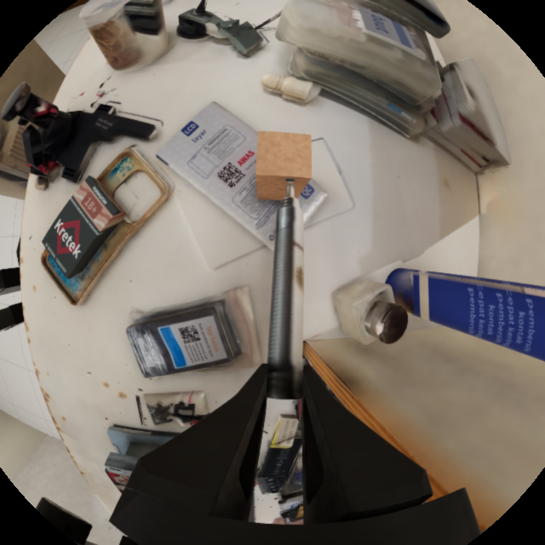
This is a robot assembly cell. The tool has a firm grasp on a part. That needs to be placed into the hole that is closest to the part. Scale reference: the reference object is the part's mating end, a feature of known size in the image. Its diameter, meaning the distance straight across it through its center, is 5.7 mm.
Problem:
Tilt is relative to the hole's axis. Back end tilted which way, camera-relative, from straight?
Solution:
Toward the camera.

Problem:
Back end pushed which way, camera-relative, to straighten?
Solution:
Away from the camera.

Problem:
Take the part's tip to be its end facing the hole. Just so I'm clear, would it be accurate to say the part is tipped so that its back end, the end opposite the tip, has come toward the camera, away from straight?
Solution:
Yes
